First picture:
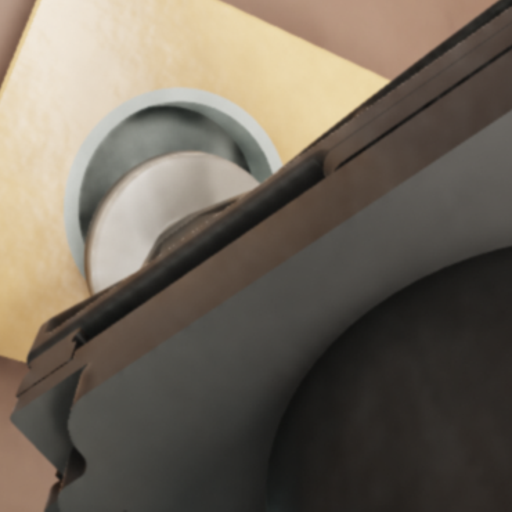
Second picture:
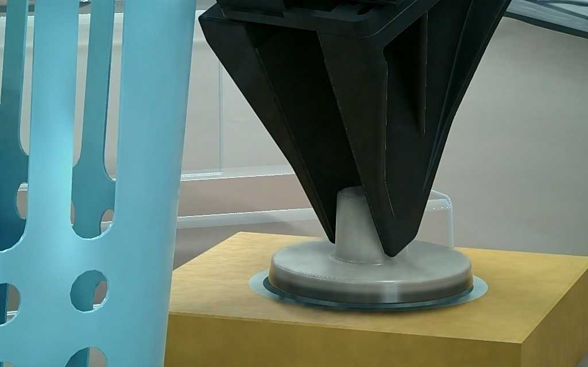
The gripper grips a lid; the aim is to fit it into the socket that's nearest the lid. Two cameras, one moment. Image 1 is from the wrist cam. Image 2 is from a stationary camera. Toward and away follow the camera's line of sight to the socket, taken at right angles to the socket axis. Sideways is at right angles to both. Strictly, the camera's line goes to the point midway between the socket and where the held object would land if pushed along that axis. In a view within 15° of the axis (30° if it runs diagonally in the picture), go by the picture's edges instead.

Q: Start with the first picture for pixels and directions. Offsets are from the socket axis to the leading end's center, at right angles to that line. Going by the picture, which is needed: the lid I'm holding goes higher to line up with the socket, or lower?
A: higher
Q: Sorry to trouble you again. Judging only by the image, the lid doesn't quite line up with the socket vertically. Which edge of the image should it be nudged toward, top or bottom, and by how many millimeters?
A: Top, 13.1 mm
